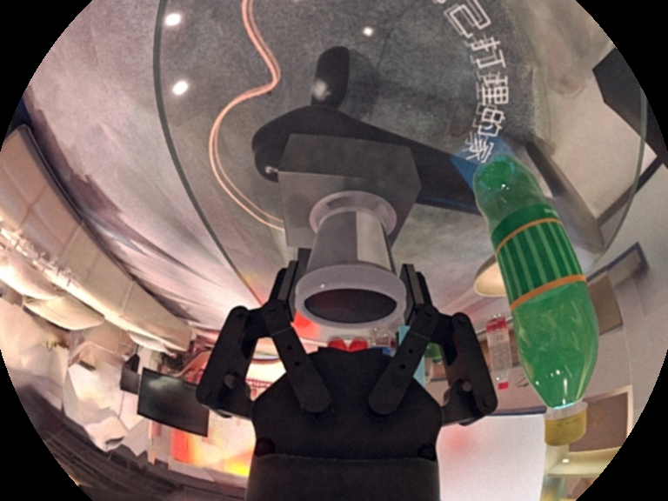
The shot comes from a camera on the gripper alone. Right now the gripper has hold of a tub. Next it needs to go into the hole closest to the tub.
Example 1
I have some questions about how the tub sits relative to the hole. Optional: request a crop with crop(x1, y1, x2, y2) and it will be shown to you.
crop(240, 150, 430, 340)
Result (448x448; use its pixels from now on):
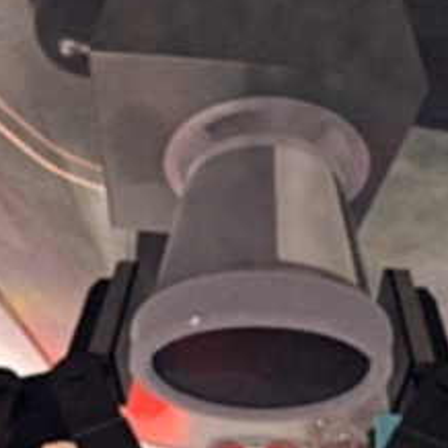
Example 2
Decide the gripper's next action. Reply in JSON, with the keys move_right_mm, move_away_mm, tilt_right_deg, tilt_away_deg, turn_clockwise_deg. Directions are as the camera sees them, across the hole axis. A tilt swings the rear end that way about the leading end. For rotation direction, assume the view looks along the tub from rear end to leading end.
{"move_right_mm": 0.9, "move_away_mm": 0.1, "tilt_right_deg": 0, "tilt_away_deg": 6, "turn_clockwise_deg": 0}
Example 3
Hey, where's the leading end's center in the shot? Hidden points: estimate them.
(264, 187)
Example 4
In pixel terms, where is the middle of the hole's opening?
(266, 171)
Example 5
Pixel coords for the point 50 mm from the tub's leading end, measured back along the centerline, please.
(262, 319)
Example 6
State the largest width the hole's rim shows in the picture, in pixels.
177 px
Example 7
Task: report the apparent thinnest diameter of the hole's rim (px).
112 px
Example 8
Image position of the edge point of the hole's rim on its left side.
(179, 171)
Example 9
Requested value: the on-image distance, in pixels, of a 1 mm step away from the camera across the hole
1.9
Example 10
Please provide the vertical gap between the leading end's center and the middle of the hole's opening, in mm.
7.0 mm
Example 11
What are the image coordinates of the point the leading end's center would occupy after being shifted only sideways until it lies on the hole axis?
(266, 187)
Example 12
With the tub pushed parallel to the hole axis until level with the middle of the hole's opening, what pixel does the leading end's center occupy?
(264, 171)
